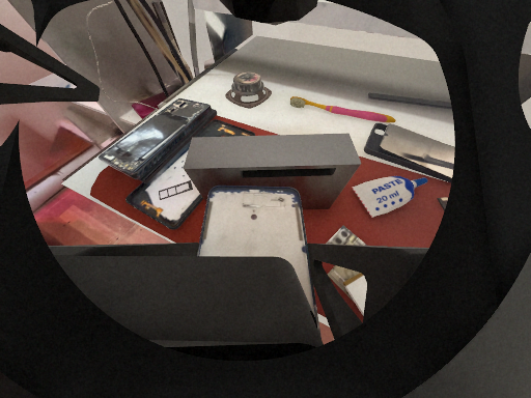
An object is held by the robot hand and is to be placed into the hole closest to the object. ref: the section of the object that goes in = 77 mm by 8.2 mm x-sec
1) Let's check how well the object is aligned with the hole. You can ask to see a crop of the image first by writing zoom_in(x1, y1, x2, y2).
zoom_in(170, 60, 410, 300)
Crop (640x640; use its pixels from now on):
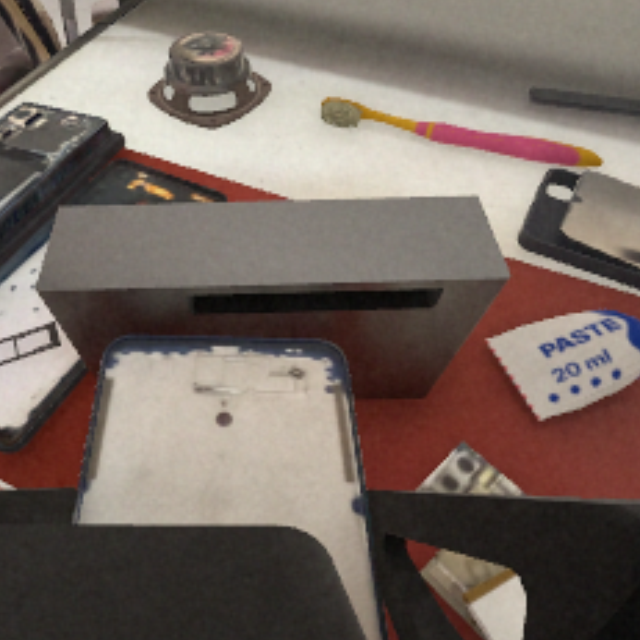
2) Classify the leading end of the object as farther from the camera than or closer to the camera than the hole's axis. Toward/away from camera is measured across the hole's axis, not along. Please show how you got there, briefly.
Leading end at [227, 342], hole at [313, 302]
Gap along the axis ≈ 6.3 mm
Pushed straight in, it lands at [227, 327]
Its miss has a component of 20.6 px farther from the camera
Scale that way ≈ 1.88 px/mm
Offset = 20.6 / 1.88 = 11.0 mm
Answer: farther
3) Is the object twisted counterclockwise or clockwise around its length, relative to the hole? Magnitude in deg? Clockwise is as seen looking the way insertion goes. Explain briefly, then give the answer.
Across its leading end, its midline runs from [120, 340] to [329, 345]
Matched to the hole, that would run from [122, 345] to [331, 339]
So it's rolled about 5° clockwise
Answer: 5 degrees clockwise
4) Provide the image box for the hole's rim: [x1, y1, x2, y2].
[186, 288, 444, 314]
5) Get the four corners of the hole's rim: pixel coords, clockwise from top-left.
[186, 295], [444, 288], [433, 308], [190, 314]
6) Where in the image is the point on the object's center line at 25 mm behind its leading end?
[226, 411]
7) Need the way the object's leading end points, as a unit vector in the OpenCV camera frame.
[-0.02, -0.86, 0.51]
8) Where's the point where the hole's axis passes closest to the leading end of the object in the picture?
[315, 318]
